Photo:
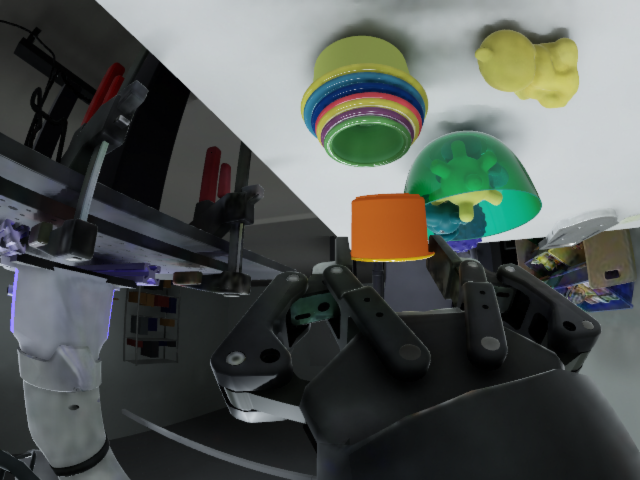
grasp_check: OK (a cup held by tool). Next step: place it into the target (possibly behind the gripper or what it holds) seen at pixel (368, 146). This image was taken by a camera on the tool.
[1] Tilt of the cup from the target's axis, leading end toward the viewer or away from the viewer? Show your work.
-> If it were straight, the cup would be seen about 66° from end-on
It's seen about 85° from end-on
Its rear end leans 85 - 66 = 19° away from the viewer, so its leading end points toward the viewer
Answer: Toward
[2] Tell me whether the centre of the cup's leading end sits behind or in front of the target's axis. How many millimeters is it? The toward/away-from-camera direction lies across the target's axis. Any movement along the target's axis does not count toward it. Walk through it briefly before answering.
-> Leading end at (387, 196), target at (368, 146)
Gap along the axis ≈ 35.1 mm
Pushed straight in, it lands at (382, 145)
Its miss has a component of 0.4 px toward the viewer
Scale that way ≈ 0.88 px/mm
Offset = 0.4 / 0.88 = 0.5 mm
Answer: In front, 0.5 mm
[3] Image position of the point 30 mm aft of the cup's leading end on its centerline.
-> (389, 249)
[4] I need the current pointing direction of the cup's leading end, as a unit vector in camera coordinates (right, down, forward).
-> [-0.04, -1.00, -0.06]
